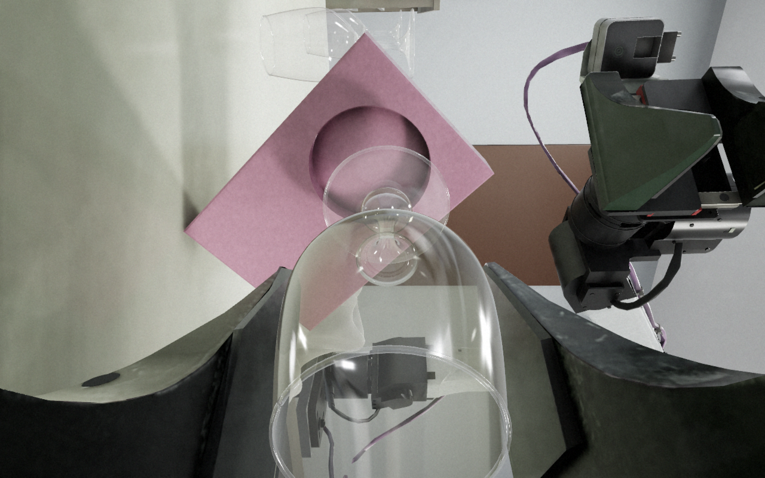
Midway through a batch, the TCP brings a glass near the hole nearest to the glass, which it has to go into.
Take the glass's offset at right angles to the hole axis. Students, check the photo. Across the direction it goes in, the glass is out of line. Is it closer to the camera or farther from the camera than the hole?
Farther
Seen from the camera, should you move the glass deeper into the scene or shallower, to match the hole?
Shallower
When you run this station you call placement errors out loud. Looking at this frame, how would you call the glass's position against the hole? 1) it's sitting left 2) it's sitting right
2
